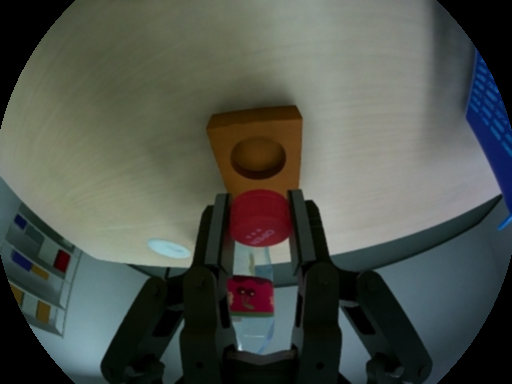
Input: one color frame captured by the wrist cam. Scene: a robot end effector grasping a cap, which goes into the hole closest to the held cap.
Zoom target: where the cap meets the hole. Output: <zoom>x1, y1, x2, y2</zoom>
<zoom>200, 90, 360, 250</zoom>
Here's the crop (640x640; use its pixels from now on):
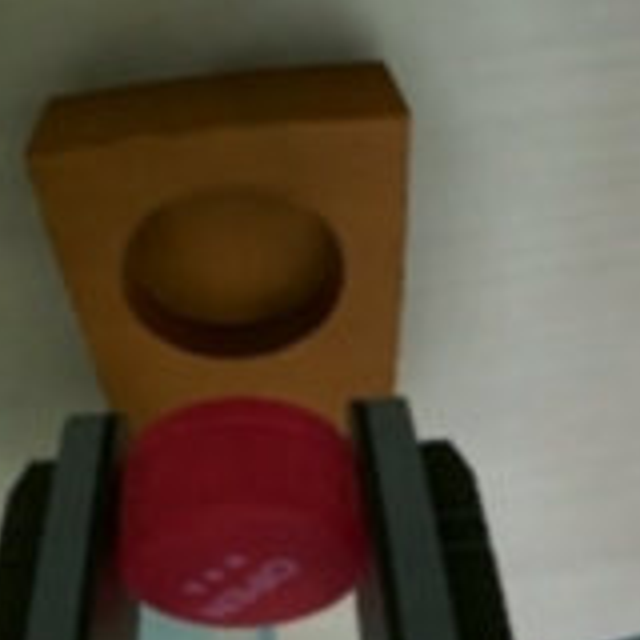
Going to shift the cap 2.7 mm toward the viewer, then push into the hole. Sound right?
Yes. It's already straight, so go ahead.
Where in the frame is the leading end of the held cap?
(240, 474)
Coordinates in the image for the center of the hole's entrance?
(232, 280)
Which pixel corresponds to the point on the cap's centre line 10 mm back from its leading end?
(241, 543)
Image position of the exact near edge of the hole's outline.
(230, 183)
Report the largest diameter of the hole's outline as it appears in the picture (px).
225
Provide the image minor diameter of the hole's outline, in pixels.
174
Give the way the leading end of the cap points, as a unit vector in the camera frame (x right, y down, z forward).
[0.00, -0.74, 0.67]
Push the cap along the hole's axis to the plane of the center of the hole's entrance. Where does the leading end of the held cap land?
(235, 293)
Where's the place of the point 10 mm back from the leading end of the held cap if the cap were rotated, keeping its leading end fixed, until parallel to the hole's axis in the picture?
(241, 544)
